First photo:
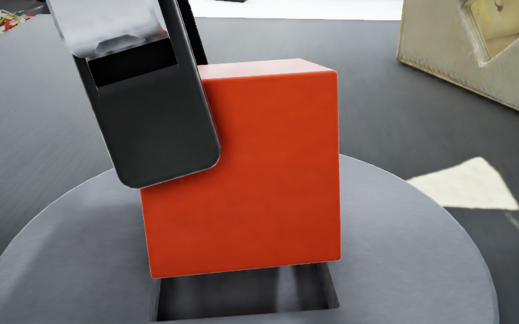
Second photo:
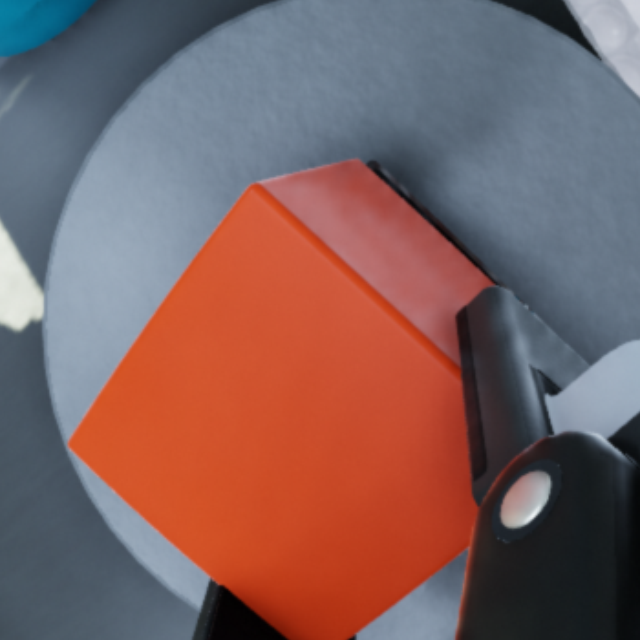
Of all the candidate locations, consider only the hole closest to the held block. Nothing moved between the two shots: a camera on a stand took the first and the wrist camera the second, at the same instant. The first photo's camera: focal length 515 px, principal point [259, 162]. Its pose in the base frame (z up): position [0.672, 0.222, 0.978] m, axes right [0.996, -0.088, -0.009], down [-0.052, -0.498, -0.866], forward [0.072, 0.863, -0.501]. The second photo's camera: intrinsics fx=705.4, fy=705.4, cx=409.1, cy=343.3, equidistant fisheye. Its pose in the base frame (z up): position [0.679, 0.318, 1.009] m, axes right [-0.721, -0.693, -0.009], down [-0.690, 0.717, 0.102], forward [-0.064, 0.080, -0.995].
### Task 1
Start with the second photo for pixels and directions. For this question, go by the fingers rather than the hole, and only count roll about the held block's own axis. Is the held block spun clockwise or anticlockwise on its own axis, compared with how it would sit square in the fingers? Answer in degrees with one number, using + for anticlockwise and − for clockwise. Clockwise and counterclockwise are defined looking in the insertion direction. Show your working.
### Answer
Across its leading end, its midline runs from [273, 254] to [464, 428]
Square in the fingers, that would run from [275, 252] to [462, 430]
So it's rolled about 1° anticlockwise
Answer: 1

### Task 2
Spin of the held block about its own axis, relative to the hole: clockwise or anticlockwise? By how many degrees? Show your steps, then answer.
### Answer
Across its leading end, its midline runs from [273, 254] to [464, 428]
Matched to the hole, that would run from [275, 252] to [463, 429]
So it's rolled about 1° anticlockwise
Answer: anticlockwise, 1°

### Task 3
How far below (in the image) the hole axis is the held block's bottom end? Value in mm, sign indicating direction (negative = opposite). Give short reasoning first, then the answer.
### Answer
Leading end at [369, 342], hole at [376, 340]
Gap along the axis ≈ 6.1 mm
Pushed straight in, it lands at [372, 338]
Its miss has a component of 1.4 px toward the top of the picture
Scale that way ≈ 5.66 px/mm
Offset = 1.4 / 5.66 = 0.2 mm
Answer: -0.2

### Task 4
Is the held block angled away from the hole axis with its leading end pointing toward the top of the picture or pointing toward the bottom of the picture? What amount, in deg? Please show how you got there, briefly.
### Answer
Leading end at [369, 342]
30 mm back along its center line: [318, 413]
If it were straight, that would be at [354, 366]
The difference has a component of 48.9 px toward the bottom of the picture
At about 7.77 px/mm, that's 48.9 / 7.77 = 6.3 mm
Its rear end leans asin(6.3 / 30) = 12° that way, so its leading end points toward the top of the picture
Answer: up, 12°

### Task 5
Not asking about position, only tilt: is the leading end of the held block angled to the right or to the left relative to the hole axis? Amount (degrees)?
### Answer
right, 9°

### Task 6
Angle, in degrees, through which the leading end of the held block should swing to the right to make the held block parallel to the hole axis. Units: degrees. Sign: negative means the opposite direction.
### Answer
-9

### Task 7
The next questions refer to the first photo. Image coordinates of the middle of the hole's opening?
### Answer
[240, 252]

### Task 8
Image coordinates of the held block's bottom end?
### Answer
[241, 233]

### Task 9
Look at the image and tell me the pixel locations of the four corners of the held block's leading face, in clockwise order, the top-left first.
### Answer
[166, 212], [307, 200], [342, 261], [150, 280]

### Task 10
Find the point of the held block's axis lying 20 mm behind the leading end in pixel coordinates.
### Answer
[236, 162]

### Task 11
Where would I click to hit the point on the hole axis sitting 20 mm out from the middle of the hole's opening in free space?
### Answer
[237, 191]

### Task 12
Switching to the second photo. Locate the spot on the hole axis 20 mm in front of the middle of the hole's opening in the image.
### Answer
[368, 353]

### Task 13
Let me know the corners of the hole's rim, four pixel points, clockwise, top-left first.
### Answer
[372, 157], [557, 336], [381, 514], [200, 343]

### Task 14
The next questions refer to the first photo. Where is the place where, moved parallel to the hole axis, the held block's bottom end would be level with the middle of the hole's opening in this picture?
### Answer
[242, 251]
